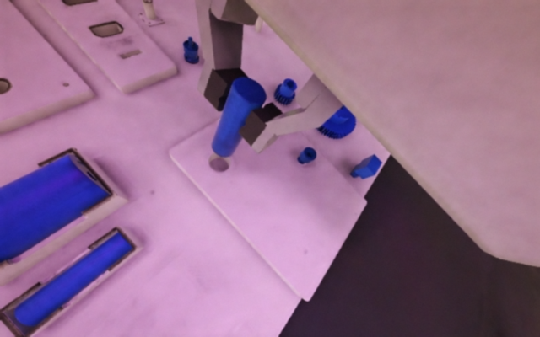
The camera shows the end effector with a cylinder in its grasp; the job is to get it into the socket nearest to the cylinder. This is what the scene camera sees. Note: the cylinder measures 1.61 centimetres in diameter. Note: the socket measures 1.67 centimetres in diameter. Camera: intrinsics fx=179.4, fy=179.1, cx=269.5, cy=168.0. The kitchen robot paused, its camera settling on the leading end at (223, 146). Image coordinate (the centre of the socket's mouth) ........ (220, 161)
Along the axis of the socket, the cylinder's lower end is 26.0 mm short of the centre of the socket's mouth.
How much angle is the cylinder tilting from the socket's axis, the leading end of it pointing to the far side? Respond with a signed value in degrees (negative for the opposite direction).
-8

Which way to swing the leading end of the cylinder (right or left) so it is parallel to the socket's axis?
right
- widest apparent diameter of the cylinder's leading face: 25 px
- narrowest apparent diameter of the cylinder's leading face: 20 px
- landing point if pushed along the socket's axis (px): (220, 161)
